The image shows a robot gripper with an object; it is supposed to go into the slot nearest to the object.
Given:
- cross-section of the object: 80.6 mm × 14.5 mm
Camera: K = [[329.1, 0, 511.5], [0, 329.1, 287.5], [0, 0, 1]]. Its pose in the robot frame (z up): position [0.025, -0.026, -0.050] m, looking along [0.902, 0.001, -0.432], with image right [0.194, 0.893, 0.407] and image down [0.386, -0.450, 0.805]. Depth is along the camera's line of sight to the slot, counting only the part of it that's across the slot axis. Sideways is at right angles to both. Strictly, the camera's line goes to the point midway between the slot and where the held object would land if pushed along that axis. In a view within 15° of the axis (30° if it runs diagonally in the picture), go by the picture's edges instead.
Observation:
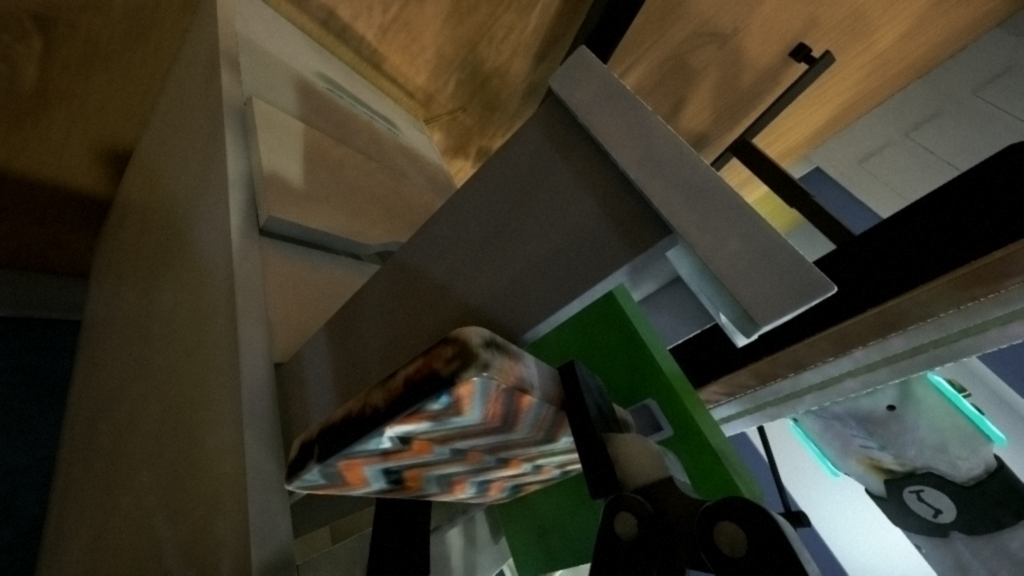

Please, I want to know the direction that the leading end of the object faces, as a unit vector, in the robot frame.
[0.88, 0.33, 0.34]
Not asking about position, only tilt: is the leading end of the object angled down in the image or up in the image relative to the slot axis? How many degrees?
19 deg down
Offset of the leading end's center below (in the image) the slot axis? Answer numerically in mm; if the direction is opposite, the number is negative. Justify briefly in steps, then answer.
Leading end at (562,461), slot at (589,447)
Gap along the axis ≈ 28.5 mm
Pushed straight in, it lands at (589,444)
Its miss has a component of 2.6 px up in the image
Scale that way ≈ 2.11 px/mm
Offset = 2.6 / 2.11 = 1.2 mm
Answer: -1.2
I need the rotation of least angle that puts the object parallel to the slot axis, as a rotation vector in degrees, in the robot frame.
[-10, 17, 10]
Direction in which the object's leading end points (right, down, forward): [0.60, 0.46, 0.65]
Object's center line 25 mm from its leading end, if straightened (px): (532,479)
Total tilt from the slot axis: 22 deg
